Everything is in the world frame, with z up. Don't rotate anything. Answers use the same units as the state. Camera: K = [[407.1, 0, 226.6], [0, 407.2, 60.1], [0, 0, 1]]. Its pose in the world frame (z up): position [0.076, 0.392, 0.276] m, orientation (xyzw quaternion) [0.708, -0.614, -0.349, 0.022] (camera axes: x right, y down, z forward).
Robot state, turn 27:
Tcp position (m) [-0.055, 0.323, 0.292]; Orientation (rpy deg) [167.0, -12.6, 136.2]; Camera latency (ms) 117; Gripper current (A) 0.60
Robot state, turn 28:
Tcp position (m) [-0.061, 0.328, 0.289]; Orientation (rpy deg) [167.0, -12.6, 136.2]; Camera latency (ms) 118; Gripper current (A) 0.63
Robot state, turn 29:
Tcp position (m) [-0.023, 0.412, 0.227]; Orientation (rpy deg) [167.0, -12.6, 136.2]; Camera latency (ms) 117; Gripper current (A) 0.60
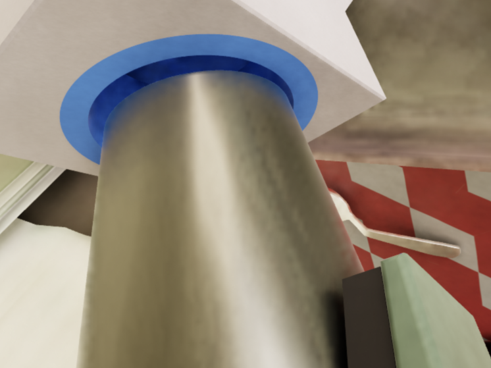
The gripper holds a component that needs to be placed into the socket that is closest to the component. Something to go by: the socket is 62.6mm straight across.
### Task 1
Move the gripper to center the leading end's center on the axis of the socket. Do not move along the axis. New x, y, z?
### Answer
[-0.028, 0.414, 0.227]
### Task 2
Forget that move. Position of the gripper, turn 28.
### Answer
[-0.061, 0.328, 0.289]
